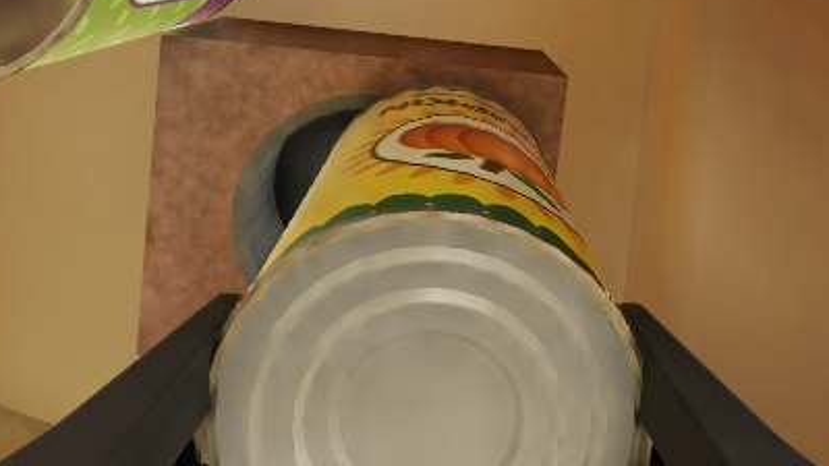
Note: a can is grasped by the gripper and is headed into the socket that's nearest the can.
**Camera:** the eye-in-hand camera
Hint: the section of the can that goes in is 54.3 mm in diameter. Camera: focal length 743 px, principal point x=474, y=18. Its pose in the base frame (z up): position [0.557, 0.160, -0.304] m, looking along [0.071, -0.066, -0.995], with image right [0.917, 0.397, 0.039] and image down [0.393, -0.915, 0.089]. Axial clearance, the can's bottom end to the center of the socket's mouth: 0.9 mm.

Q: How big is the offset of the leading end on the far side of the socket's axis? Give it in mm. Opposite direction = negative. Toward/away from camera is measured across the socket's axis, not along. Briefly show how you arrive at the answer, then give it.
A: Leading end at x=436, y=196, socket at x=364, y=223
Gap along the axis ≈ 0.9 mm
Pushed straight in, it lands at x=436, y=194
Its miss has a component of 39.8 px nearer to the camera
Scale that way ≈ 4.08 px/mm
Offset = 39.8 / 4.08 = 9.8 mm
Answer: -9.8
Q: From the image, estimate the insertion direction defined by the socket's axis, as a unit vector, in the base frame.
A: [0.00, 0.00, -1.00]
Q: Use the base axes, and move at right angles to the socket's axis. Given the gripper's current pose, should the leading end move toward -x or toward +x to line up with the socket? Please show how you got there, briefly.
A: Move to the right ≈ -15.8 mm, along [0.97, 0.23, 0.00]
Move further from the camera ≈ 9.8 mm, along [0.23, -0.97, 0.00]
x: -15.8 × 0.97 + 9.8 × 0.23 = -13.1 mm
Answer: -x
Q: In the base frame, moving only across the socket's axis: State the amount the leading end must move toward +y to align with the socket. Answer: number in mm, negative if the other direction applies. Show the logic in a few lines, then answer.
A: Move to the right ≈ -15.8 mm, along [0.97, 0.23, 0.00]
Move further from the camera ≈ 9.8 mm, along [0.23, -0.97, 0.00]
y: -15.8 × 0.23 + 9.8 × -0.97 = -13.1 mm
Answer: -13.1
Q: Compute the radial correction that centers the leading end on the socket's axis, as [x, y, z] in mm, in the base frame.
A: [-13.2, -13.1, 0.0]
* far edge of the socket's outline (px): x=345, y=334
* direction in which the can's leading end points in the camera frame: [-0.04, -0.08, 1.00]
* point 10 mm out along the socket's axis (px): x=359, y=239
